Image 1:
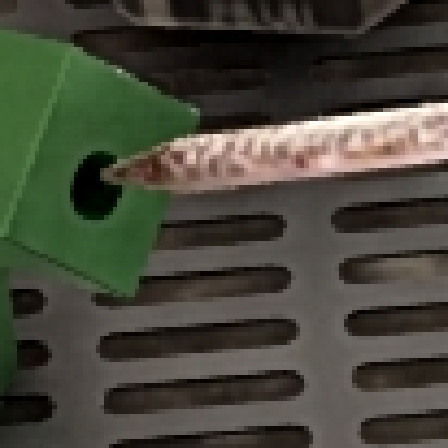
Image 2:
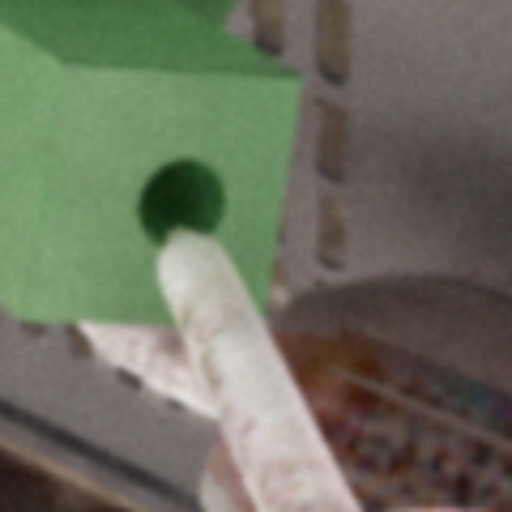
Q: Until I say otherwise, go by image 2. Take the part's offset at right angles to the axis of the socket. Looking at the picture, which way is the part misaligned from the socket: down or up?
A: Down

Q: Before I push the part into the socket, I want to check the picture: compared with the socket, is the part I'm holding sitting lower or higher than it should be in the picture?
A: lower

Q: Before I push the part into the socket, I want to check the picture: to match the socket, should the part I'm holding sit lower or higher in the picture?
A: higher

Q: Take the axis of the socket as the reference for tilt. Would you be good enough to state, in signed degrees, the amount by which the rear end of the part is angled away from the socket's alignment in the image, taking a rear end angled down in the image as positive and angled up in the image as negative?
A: -2°

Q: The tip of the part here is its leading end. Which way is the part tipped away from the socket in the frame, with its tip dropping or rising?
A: dropping

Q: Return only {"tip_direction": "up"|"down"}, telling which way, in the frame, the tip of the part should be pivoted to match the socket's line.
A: {"tip_direction": "up"}

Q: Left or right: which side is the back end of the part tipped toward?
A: Left

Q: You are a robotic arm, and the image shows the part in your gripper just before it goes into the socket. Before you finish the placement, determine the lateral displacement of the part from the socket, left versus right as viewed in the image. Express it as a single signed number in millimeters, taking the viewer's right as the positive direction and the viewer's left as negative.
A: -1.1 mm

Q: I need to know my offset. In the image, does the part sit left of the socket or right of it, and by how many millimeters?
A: Left of it, 1.1 mm

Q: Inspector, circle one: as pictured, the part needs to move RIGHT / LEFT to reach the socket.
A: Right
